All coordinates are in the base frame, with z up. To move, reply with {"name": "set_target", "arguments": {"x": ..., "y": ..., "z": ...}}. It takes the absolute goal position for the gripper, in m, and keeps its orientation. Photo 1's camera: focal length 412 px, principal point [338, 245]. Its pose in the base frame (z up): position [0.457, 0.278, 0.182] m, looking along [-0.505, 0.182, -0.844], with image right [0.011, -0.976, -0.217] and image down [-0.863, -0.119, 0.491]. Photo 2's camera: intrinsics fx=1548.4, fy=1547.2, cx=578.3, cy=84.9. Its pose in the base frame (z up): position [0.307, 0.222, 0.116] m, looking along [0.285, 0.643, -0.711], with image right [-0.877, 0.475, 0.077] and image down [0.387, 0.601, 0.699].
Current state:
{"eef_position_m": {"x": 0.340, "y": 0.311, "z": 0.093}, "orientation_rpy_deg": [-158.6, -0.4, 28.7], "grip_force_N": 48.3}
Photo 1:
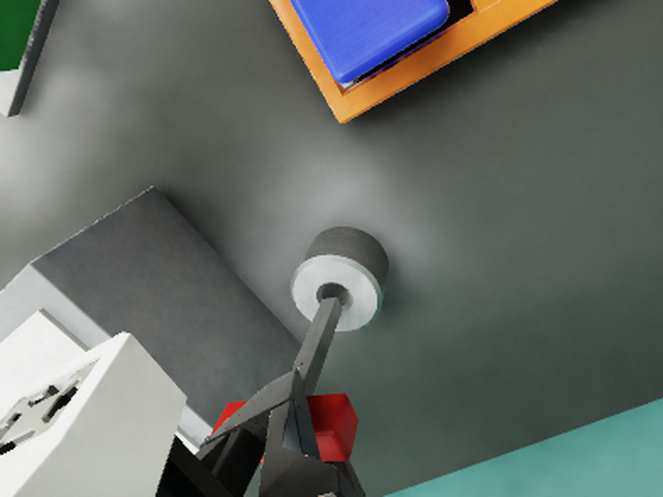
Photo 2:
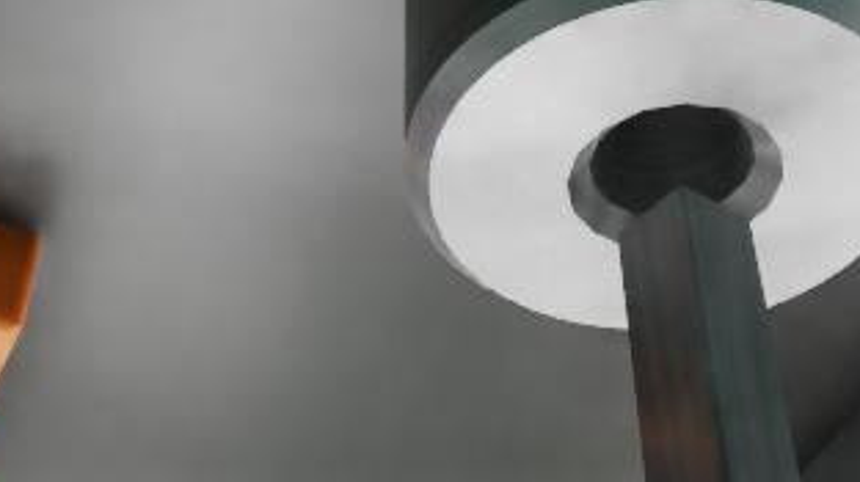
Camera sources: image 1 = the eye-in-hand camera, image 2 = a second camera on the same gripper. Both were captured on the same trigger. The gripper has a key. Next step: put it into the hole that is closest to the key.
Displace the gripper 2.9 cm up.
{"name": "set_target", "arguments": {"x": 0.340, "y": 0.311, "z": 0.122}}
